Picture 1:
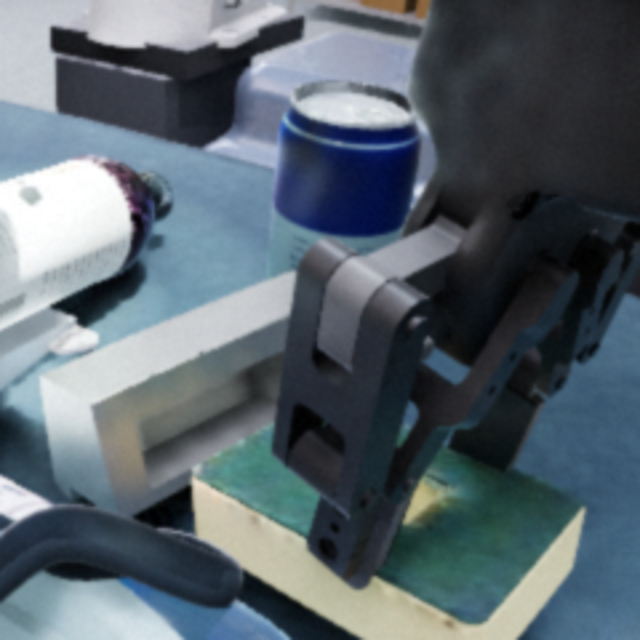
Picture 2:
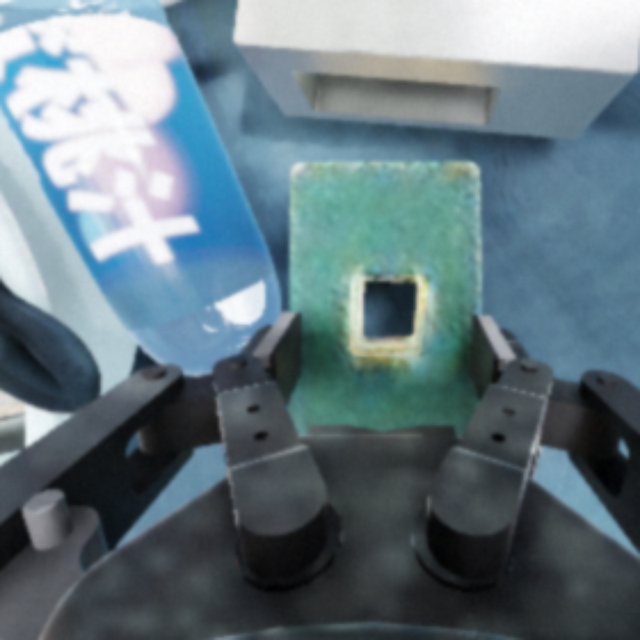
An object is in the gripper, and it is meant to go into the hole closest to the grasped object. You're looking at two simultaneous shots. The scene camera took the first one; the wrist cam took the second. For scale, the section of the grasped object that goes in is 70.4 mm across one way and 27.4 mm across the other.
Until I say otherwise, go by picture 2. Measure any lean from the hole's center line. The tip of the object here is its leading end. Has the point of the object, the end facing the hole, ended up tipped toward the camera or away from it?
Toward the camera
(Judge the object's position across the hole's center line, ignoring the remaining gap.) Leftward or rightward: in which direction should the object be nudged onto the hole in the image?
Rightward
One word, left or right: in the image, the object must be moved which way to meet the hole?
right
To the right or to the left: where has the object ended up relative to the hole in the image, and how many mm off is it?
To the left, 1.3 mm
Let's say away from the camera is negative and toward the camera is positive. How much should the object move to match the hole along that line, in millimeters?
+10.3 mm
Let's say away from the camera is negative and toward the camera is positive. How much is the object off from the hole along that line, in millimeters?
-10.3 mm
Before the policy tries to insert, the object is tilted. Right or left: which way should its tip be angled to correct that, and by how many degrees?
Right, 6 degrees
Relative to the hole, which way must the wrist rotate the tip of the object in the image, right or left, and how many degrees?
Right, 6 degrees
